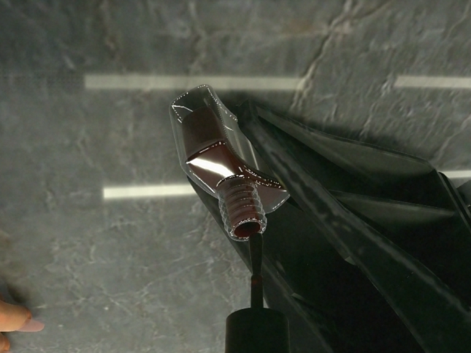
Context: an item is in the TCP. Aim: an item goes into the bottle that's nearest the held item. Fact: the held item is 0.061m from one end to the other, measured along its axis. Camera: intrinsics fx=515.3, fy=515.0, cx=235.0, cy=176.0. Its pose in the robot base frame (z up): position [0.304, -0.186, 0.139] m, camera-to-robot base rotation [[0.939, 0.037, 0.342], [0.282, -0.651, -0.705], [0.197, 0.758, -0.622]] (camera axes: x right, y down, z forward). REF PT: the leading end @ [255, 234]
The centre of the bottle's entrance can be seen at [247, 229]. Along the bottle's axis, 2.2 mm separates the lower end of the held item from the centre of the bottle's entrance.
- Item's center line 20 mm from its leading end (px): [256, 302]
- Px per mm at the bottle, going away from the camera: 2.0
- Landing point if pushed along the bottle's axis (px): [254, 228]
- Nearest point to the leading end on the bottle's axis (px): [249, 236]
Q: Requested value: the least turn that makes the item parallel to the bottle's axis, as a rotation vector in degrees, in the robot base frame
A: [-3, 12, 0]
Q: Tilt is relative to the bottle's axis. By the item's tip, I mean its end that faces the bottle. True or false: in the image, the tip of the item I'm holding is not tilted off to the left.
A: True
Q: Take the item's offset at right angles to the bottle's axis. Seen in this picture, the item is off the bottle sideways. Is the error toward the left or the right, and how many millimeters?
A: Toward the right, 1.9 mm
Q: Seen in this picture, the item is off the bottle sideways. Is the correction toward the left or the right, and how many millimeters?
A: Toward the left, 1.9 mm
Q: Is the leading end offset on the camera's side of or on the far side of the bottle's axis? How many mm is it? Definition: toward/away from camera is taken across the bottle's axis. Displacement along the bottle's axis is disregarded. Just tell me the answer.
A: 0.1 mm to the camera's side
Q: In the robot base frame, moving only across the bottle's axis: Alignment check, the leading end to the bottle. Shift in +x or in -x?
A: -x
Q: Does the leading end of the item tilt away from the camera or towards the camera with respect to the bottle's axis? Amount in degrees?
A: 3.1° away
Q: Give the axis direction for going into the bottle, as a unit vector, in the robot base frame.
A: [0.00, 0.00, -1.00]
